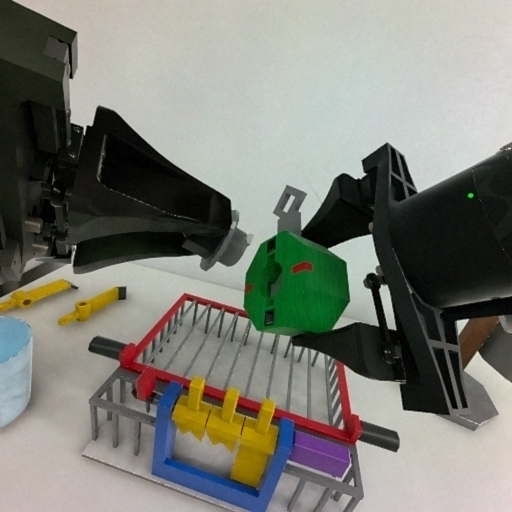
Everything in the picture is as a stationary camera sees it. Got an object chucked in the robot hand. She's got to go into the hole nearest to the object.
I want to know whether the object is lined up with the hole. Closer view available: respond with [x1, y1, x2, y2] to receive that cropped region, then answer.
[160, 190, 320, 350]
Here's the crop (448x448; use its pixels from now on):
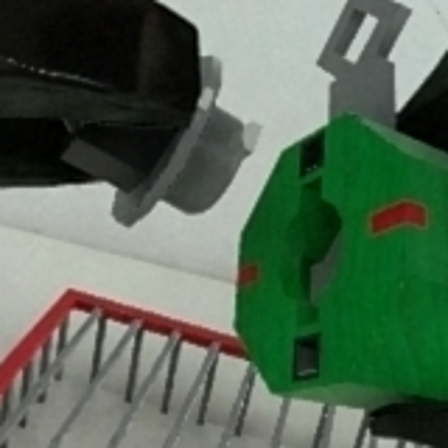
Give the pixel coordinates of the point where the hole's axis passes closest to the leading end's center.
[203, 218]
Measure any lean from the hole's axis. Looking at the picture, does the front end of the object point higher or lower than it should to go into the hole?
lower
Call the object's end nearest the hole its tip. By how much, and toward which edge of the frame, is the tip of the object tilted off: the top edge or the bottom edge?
11° toward the bottom edge
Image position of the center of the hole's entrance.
[309, 249]
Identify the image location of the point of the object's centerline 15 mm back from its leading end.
[163, 138]
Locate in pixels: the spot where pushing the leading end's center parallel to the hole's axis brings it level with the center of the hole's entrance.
[327, 206]
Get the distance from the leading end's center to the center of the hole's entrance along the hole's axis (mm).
30.1 mm
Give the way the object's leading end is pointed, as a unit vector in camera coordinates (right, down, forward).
[0.81, 0.47, 0.35]
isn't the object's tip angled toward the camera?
yes
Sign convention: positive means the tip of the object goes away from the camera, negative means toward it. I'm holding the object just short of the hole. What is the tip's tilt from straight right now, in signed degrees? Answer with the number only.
-9
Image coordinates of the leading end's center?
[221, 171]
